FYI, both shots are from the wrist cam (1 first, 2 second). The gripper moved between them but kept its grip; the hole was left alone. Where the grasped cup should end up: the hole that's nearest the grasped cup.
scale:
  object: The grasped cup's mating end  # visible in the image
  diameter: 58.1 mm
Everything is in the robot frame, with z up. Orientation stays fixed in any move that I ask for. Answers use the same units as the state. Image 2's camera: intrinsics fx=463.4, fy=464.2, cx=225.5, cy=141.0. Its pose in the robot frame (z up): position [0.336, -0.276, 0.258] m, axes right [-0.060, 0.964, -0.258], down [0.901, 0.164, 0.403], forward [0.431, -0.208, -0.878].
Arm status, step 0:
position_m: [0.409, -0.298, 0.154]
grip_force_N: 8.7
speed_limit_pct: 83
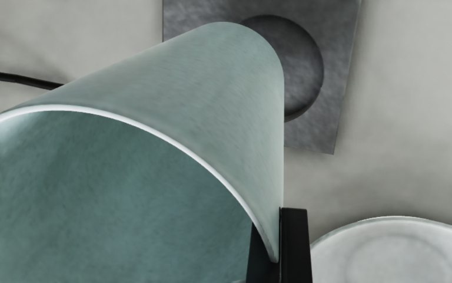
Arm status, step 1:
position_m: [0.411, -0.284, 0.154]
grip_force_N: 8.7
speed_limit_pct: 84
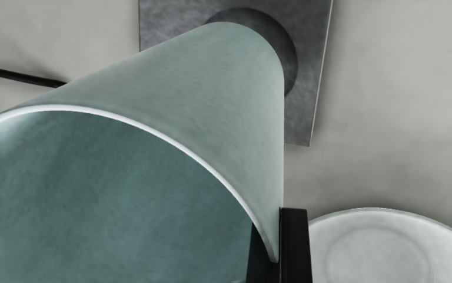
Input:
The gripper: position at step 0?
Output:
[0.409, -0.298, 0.154]
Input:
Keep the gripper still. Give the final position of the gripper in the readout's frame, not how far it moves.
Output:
[0.411, -0.284, 0.154]
